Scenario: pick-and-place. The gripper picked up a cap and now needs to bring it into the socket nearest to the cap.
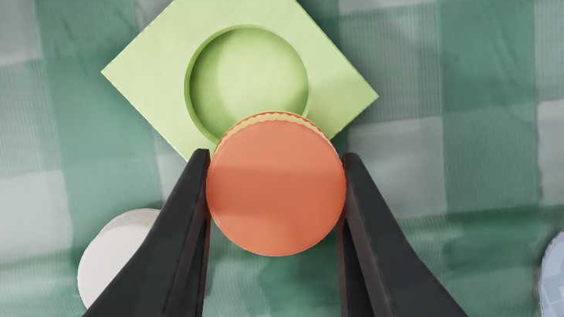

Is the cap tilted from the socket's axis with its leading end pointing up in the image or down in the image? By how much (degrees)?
0.9° up

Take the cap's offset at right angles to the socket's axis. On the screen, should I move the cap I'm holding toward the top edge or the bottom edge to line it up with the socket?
top

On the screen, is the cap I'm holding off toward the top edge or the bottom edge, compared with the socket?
bottom

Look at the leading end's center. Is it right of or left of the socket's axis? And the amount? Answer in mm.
7.0 mm right

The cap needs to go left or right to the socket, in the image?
Left

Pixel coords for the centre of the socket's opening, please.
(248, 90)

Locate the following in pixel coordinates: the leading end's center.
(274, 174)

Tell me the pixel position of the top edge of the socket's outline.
(247, 23)

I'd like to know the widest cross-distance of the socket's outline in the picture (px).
130

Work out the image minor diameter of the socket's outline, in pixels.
127

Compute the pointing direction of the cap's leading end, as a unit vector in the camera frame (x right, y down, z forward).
[0.00, -0.19, 0.98]

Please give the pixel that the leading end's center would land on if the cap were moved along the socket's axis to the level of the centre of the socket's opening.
(273, 166)
